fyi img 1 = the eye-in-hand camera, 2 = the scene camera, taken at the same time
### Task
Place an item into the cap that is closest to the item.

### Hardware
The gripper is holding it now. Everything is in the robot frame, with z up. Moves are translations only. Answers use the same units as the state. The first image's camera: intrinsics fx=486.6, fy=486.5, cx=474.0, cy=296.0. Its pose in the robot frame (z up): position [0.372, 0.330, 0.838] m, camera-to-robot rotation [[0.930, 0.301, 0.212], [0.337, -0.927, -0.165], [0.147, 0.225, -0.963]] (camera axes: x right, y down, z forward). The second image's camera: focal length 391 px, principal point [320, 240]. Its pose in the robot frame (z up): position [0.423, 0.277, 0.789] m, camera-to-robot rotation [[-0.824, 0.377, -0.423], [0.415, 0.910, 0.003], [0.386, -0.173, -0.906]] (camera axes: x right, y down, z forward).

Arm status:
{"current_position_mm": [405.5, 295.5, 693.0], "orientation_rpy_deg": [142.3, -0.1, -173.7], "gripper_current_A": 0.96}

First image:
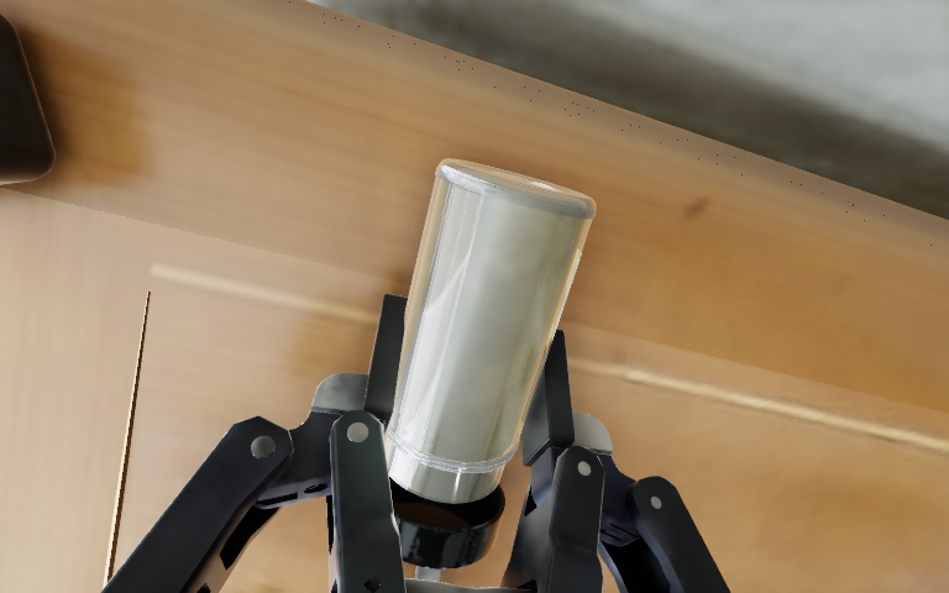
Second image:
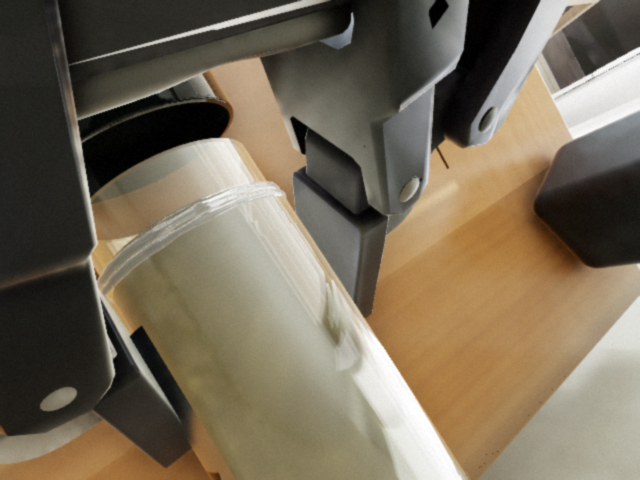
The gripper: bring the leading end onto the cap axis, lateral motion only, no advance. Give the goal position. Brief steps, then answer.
Now at [405.5, 295.5, 693.0]
Move by [0.8, 0.1, 0.5]
x: 405.5 + 0.8 = 406.3
y: 295.5 + 0.1 = 295.6
z: 693.0 + 0.5 = 693.5
Answer: [406.3, 295.6, 693.5]
